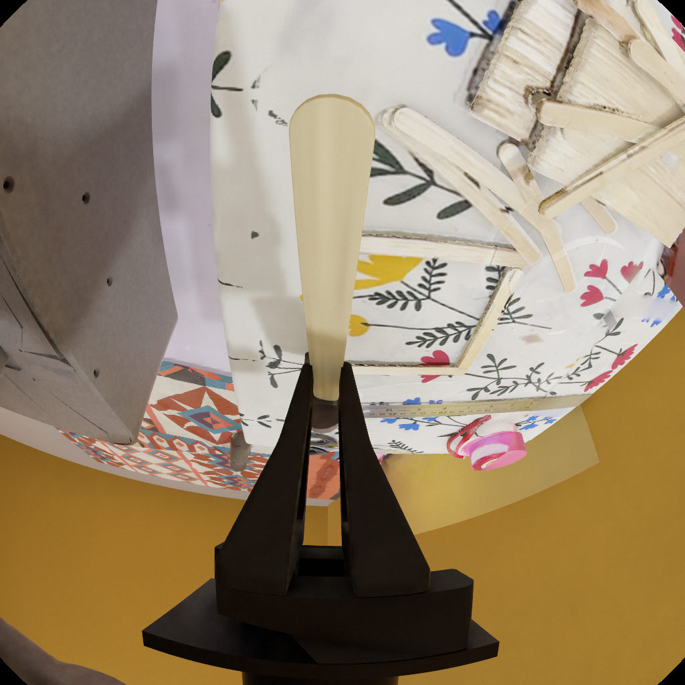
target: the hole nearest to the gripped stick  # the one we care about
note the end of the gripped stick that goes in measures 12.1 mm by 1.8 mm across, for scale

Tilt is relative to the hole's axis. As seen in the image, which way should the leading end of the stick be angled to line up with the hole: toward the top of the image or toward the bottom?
top
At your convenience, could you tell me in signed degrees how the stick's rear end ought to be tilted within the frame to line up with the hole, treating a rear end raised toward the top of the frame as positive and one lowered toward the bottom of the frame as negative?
-7°
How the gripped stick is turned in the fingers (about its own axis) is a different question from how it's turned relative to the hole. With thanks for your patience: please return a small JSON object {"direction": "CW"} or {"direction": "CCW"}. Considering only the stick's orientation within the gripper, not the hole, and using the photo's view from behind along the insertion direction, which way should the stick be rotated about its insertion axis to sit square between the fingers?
{"direction": "CCW"}
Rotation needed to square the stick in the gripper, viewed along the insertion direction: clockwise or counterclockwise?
Counterclockwise
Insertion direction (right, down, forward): [-0.05, 0.32, 0.95]
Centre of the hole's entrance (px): [321, 402]
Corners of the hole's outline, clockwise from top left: [308, 398], [334, 400], [333, 405], [308, 403]
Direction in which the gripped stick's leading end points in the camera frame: [-0.05, 0.43, 0.90]
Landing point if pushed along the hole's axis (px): [326, 399]
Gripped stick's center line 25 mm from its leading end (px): [326, 382]
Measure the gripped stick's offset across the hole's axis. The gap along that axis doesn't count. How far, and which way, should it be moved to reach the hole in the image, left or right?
2.5 mm left
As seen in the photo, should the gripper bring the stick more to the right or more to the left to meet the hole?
It should bring it more to the left.
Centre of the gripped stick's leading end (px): [326, 398]
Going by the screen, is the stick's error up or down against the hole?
The error is up on the screen.
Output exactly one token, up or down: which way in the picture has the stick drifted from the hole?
up
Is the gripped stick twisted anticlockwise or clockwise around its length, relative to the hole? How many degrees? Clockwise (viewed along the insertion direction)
8° clockwise
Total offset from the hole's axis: 3.0 mm
